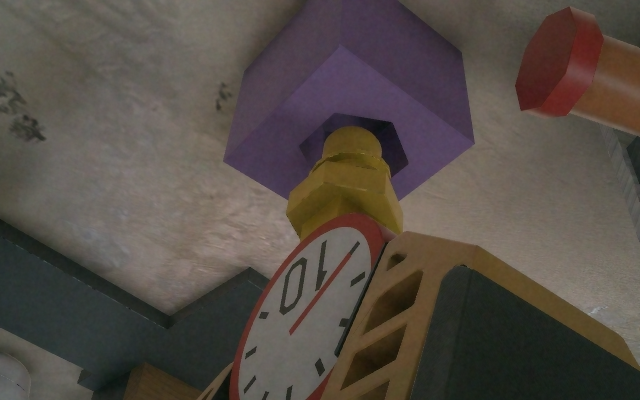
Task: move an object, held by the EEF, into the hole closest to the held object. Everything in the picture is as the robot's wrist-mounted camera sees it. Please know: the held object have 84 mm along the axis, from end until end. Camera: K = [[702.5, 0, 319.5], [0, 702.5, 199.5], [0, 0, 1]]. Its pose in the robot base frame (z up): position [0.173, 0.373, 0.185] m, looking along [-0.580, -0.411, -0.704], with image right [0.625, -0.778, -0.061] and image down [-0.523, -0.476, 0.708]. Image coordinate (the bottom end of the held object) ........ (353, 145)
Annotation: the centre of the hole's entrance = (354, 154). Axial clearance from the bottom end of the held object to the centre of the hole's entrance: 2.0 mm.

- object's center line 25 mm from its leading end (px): (345, 213)
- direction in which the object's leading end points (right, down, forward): [0.10, -0.69, 0.72]
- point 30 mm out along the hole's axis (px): (350, 238)
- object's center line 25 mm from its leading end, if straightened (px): (350, 215)
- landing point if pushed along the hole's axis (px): (353, 140)

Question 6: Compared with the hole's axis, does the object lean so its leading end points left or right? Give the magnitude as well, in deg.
2° right

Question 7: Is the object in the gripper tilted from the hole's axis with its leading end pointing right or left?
right

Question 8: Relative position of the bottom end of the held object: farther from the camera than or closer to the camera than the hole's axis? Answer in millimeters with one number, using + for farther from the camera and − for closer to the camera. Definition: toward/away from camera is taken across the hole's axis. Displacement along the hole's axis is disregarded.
-5.0

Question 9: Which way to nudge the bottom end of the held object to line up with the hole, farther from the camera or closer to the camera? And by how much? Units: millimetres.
5.0 mm farther

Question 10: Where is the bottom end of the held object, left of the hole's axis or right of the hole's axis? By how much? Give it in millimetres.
0.4 mm left

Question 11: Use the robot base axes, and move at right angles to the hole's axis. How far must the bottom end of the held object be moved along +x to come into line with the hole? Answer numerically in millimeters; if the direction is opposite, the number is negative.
-3.6

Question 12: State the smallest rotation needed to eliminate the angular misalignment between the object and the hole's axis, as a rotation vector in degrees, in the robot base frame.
[3, 0, 0]

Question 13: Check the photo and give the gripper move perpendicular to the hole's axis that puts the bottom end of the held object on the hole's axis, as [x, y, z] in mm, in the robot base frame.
[-3.6, -3.5, 0.0]

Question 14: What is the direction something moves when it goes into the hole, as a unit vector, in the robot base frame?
[0.00, 0.00, -1.00]

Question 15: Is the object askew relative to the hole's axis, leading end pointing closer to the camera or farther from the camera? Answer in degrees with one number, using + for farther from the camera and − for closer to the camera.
1
